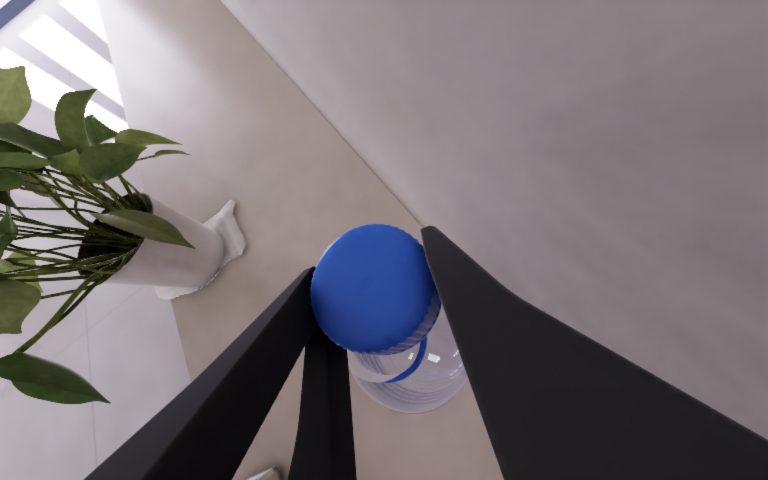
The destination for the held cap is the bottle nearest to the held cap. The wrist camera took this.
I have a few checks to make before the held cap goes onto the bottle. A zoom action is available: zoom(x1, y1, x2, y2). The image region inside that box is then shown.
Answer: zoom(260, 150, 530, 420)
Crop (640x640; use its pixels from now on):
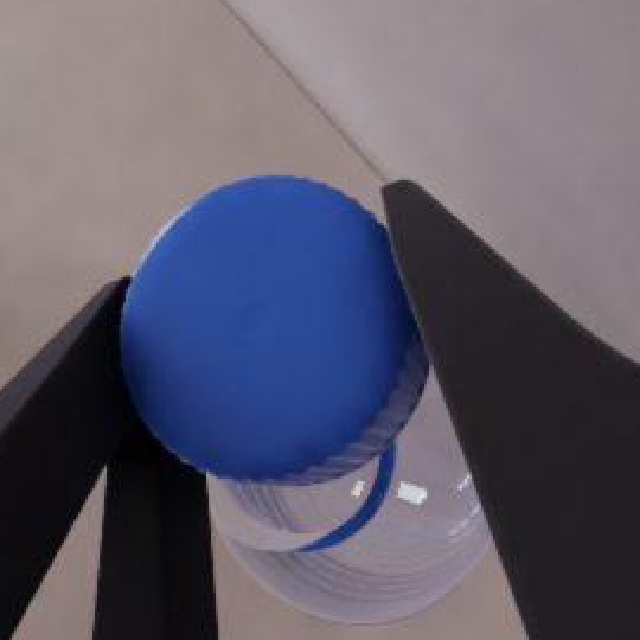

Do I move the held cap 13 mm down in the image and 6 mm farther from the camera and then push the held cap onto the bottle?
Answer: Not yet. Swing the held cap's tail end 2° down in the image, pivoting on its leading end. Then make that move, and slide it straight on.
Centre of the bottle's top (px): [274, 444]
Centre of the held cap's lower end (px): [294, 337]
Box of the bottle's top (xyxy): [188, 348, 367, 550]
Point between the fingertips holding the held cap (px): [274, 269]
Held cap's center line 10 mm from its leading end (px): [263, 318]
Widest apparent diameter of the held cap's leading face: 277 px
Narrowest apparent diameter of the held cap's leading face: 256 px
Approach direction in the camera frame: [0.27, 0.33, 0.90]
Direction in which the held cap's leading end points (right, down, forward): [0.30, 0.37, 0.88]
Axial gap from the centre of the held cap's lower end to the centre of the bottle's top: 20 mm
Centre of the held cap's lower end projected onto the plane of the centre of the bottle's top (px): [333, 357]
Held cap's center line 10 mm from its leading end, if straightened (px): [265, 322]
